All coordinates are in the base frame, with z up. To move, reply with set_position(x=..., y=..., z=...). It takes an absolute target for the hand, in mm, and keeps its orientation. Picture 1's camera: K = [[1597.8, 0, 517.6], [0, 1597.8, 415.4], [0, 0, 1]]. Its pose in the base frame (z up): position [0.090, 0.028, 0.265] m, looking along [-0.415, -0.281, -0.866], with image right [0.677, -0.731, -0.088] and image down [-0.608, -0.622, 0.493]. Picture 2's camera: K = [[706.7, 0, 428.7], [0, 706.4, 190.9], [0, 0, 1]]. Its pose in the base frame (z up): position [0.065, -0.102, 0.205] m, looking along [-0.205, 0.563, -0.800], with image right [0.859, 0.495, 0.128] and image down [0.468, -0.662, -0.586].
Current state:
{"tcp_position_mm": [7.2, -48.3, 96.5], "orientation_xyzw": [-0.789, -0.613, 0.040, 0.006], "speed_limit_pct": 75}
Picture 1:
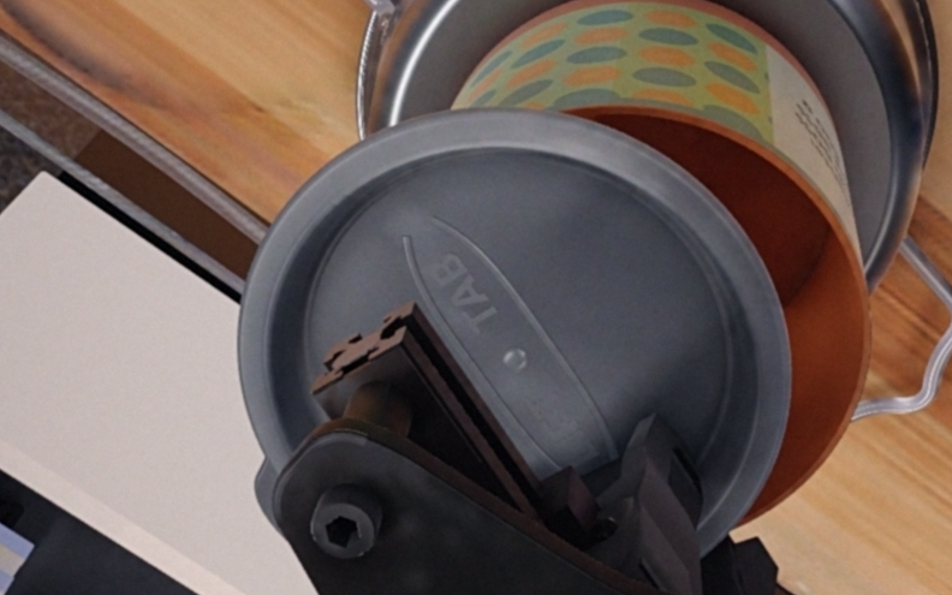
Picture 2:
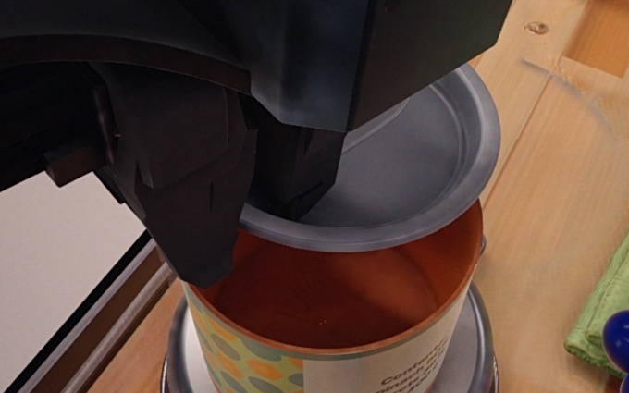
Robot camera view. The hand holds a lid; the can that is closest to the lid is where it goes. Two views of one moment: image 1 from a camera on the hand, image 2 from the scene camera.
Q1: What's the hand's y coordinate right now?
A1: -48.3 mm
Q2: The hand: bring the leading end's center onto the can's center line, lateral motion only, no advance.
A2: set_position(x=13.5, y=-58.9, z=96.5)
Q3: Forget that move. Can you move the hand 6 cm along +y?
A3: set_position(x=7.2, y=11.7, z=96.5)
